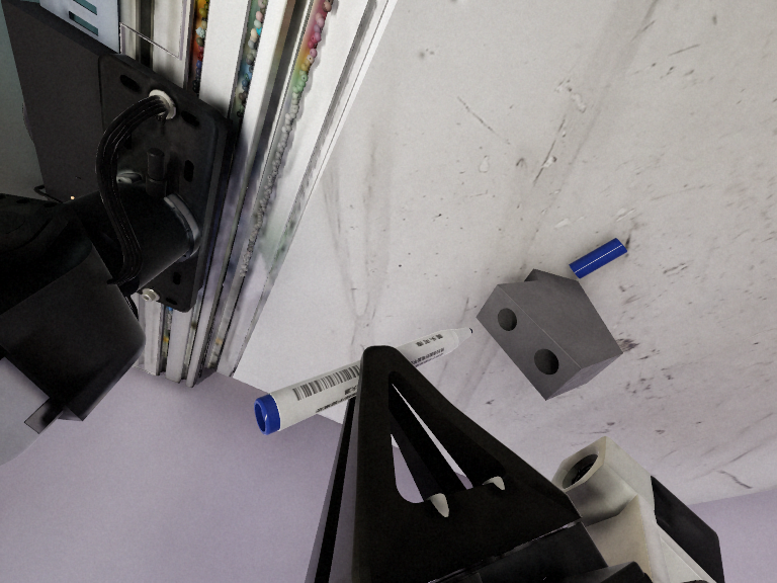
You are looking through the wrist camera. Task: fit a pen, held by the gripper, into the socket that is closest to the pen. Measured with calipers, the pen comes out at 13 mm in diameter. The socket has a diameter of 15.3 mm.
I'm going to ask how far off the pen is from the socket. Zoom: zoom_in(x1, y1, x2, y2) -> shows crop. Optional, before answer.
zoom_in(390, 260, 550, 420)
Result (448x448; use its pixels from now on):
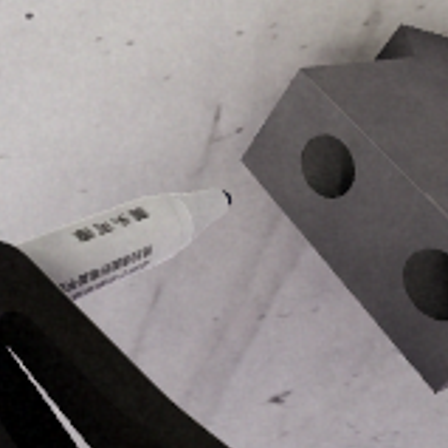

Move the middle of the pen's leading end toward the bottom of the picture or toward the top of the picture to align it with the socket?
Up

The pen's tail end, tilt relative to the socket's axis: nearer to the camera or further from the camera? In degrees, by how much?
11 degrees nearer

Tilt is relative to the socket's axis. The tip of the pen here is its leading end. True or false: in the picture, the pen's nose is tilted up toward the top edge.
True

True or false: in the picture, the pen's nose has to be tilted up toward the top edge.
False

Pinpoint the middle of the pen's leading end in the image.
(229, 196)

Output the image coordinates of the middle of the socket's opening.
(326, 166)

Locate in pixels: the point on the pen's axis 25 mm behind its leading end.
(162, 224)

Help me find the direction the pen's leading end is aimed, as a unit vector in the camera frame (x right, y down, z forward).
[0.74, -0.14, 0.66]

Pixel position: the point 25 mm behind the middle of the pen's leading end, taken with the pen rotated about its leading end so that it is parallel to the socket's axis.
(142, 213)

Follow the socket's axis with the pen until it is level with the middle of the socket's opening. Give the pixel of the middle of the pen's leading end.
(323, 178)
